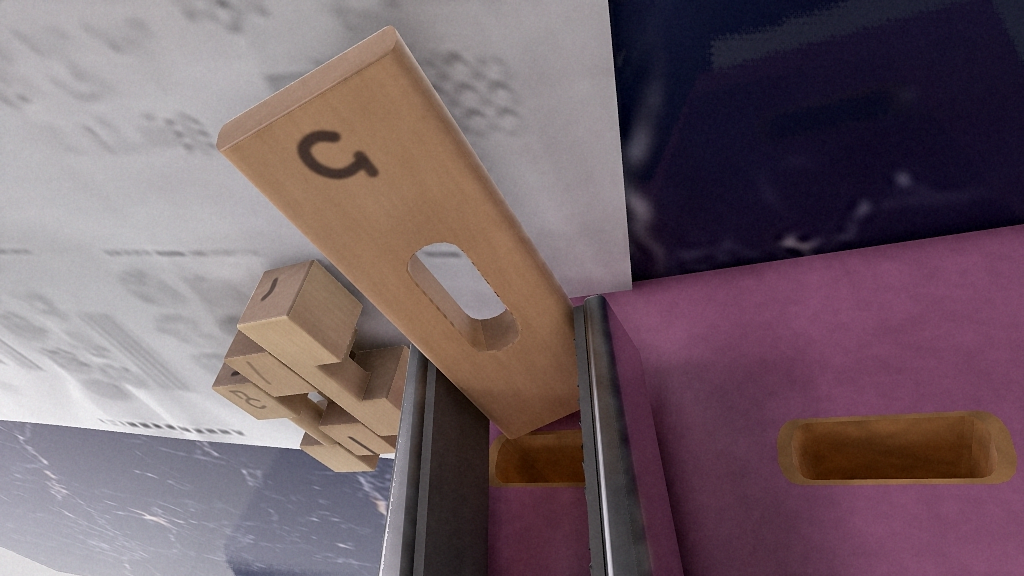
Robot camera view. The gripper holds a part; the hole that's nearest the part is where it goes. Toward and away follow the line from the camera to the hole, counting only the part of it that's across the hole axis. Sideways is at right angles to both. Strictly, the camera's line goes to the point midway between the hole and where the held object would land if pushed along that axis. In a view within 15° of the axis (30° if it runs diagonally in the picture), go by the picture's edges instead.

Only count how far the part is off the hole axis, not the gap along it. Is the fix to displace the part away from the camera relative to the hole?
No
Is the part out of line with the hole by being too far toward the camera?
No
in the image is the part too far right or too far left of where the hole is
too far right
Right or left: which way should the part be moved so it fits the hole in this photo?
left
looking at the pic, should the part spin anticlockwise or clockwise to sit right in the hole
clockwise
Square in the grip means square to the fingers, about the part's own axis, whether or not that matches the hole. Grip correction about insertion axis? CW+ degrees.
+15°
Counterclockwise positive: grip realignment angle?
-15°
